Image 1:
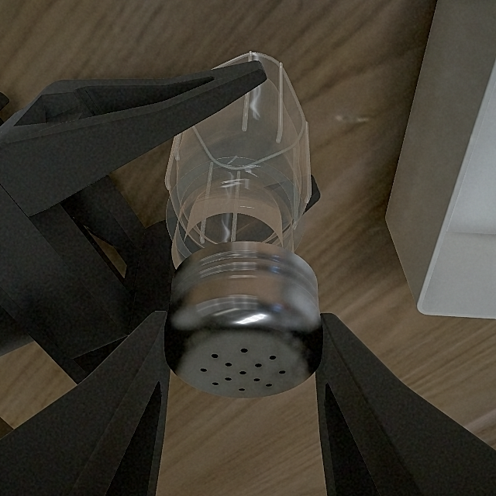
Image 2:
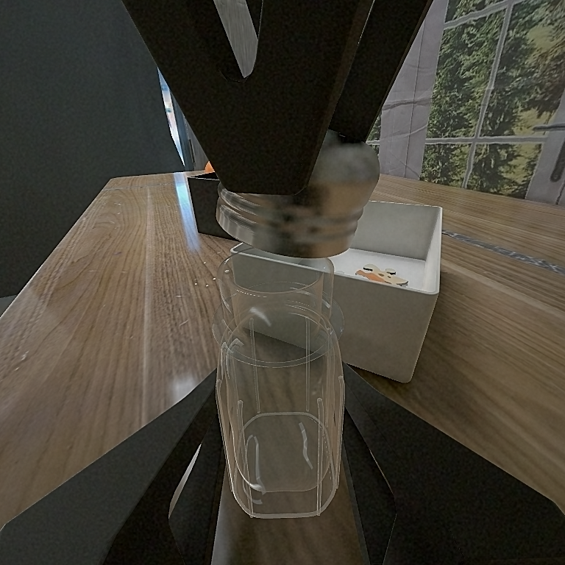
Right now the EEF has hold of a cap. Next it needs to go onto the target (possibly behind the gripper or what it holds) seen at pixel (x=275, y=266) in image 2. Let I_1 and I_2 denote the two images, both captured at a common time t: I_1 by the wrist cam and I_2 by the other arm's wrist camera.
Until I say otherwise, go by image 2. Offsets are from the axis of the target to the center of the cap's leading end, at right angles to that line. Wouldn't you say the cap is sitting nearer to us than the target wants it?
No
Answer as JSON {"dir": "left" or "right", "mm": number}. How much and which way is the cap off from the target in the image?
{"dir": "right", "mm": 2.9}
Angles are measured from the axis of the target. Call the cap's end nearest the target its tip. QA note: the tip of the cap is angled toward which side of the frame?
Left
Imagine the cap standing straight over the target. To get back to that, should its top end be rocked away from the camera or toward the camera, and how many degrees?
Away from the camera, 4.9 degrees.
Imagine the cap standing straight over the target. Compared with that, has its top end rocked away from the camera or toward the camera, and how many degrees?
Toward the camera, 4.9 degrees.
